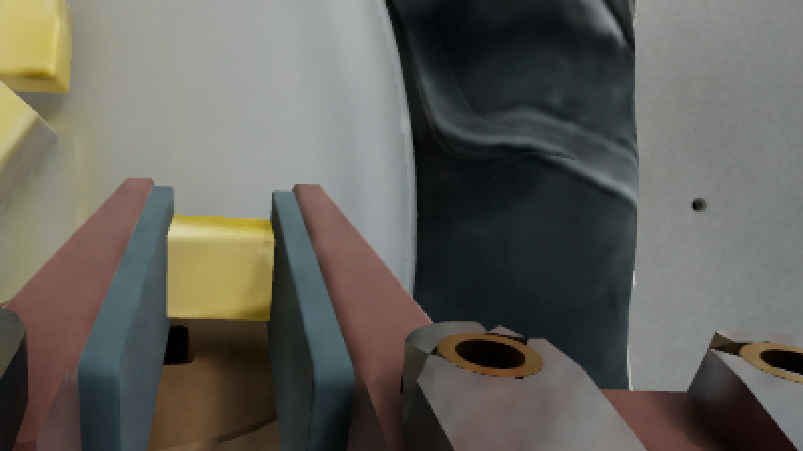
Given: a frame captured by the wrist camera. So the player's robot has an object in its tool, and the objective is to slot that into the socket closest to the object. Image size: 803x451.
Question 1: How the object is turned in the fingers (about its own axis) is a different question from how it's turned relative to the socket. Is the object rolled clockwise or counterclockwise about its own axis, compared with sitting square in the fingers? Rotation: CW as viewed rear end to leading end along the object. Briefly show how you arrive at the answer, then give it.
Across its leading end, its midline runs from [144, 302] to [277, 307]
Square in the fingers, that would run from [144, 300] to [278, 309]
So it's rolled about 7° counterclockwise
Answer: Counterclockwise
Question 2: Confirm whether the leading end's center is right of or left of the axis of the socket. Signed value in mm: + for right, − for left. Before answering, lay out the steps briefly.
Leading end at [211, 304], socket at [122, 346]
Gap along the axis ≈ 8.4 mm
Pushed straight in, it lands at [212, 356]
Its miss has a component of 89.4 px right
Scale that way ≈ 6.55 px/mm
Offset = 89.4 / 6.55 = 13.6 mm
Answer: 13.6
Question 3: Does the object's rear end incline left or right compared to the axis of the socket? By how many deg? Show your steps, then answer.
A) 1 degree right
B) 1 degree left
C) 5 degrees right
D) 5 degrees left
Leading end at [211, 304]
10 mm back along its center line: [216, 238]
If it were straight, that would be at [211, 239]
The difference has a component of 5.7 px right
At about 7.06 px/mm, that's 5.7 / 7.06 = 0.8 mm
Its rear end leans asin(0.8 / 10) = 5° that way, so its leading end points left
Answer: C
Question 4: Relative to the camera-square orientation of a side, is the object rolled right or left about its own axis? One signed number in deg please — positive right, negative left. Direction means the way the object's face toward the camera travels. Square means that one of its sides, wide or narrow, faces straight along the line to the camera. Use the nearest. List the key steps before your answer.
Across its leading end, its midline runs from [144, 302] to [277, 307]
Square to the camera, that would run from [144, 299] to [278, 310]
So it's rolled about 7° right
Answer: 7
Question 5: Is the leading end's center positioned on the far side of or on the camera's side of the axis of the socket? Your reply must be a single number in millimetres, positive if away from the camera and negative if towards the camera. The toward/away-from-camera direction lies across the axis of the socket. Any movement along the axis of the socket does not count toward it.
-4.8
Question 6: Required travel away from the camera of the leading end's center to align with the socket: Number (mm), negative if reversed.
4.8
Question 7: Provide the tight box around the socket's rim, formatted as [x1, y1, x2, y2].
[48, 325, 194, 371]
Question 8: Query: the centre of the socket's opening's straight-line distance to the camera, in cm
11.7 cm
